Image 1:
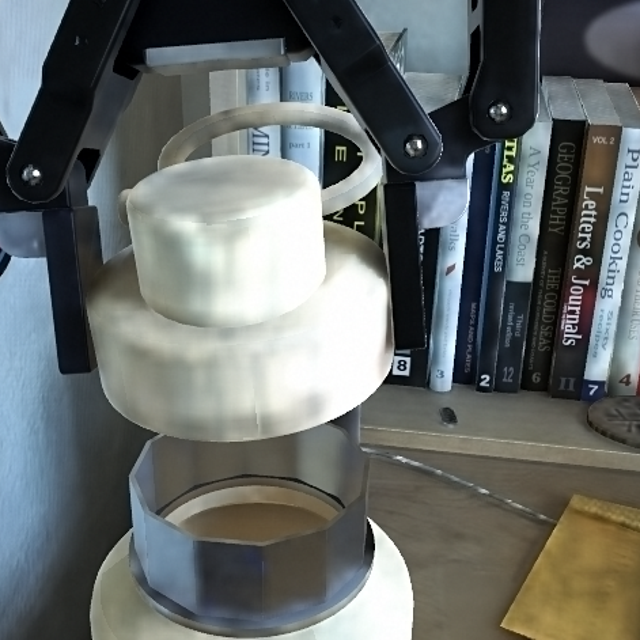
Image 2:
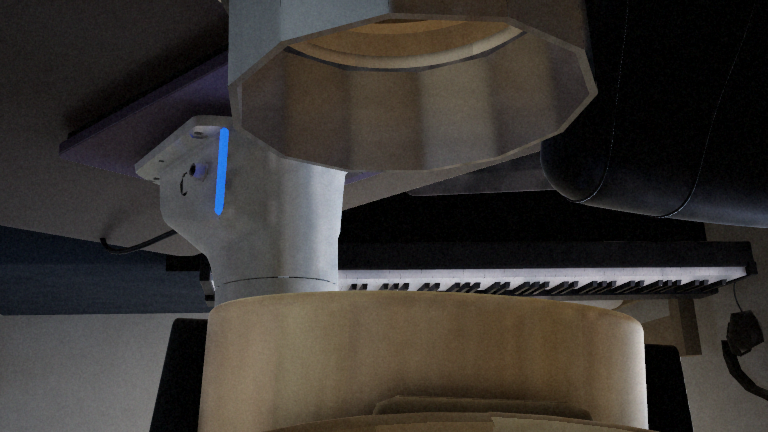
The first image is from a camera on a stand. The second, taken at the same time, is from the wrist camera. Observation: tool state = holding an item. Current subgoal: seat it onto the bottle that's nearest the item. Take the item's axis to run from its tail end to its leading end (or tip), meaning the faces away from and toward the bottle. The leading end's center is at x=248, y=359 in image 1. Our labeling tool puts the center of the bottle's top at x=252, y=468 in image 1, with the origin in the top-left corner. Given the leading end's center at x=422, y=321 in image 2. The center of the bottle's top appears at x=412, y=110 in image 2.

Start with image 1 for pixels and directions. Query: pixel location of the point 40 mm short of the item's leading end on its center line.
x=231, y=204
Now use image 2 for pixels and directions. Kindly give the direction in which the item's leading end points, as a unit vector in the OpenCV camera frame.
[0.04, -0.97, 0.25]
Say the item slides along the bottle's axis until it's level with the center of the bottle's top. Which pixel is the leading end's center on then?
x=410, y=123
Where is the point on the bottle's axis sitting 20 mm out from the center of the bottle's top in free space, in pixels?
x=418, y=220
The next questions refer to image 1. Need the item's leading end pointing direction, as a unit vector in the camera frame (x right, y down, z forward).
[0.06, 0.88, 0.47]
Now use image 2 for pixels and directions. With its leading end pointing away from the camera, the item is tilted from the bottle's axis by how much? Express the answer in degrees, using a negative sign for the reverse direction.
-2
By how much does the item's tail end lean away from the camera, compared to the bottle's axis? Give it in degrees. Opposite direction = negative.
2
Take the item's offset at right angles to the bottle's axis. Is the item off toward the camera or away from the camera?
away from the camera
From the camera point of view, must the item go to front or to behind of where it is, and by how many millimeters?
To front, 5.8 mm
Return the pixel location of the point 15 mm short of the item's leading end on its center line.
x=420, y=413
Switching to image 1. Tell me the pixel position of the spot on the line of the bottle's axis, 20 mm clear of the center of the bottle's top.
x=251, y=403
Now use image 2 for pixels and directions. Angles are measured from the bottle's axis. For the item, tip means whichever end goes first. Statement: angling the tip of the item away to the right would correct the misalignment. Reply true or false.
false
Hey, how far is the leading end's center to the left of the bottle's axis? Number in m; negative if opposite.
0.0003
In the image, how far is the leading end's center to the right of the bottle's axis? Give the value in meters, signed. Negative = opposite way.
-0.0003
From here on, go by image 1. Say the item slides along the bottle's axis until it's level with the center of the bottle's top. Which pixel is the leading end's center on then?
x=251, y=481
